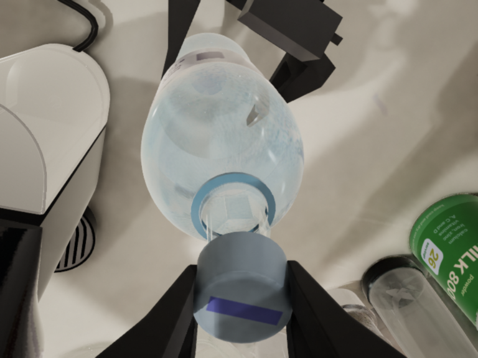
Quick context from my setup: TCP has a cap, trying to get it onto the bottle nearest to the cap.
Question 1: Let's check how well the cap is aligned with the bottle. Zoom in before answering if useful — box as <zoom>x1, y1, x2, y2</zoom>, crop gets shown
<zoom>150, 170, 310, 330</zoom>
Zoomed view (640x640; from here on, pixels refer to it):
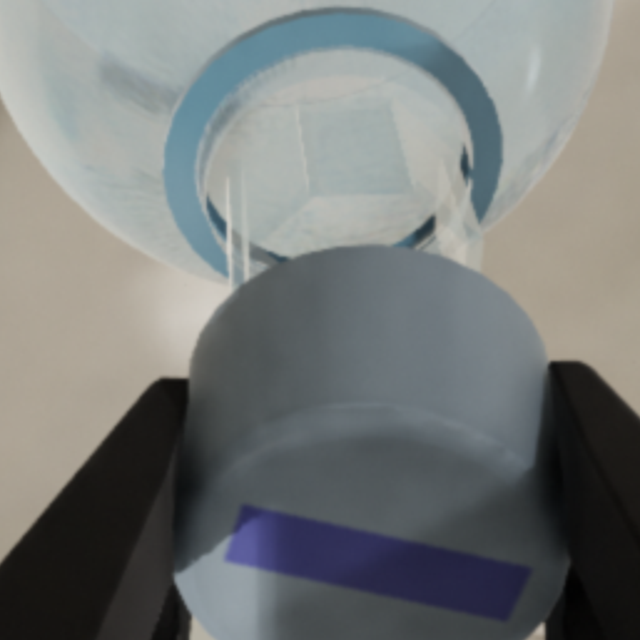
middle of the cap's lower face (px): (369, 391)
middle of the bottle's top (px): (357, 285)
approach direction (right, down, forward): [-0.11, -0.45, 0.88]
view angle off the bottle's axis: 38°
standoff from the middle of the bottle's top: 11.0 mm
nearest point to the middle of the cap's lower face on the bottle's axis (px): (373, 371)
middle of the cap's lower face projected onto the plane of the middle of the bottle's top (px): (353, 305)
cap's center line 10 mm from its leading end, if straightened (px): (386, 485)

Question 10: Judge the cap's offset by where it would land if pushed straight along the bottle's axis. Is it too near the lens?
No

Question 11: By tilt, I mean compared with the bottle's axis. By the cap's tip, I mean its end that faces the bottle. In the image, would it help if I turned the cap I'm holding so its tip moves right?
No

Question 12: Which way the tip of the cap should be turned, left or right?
It should be turned to the left.
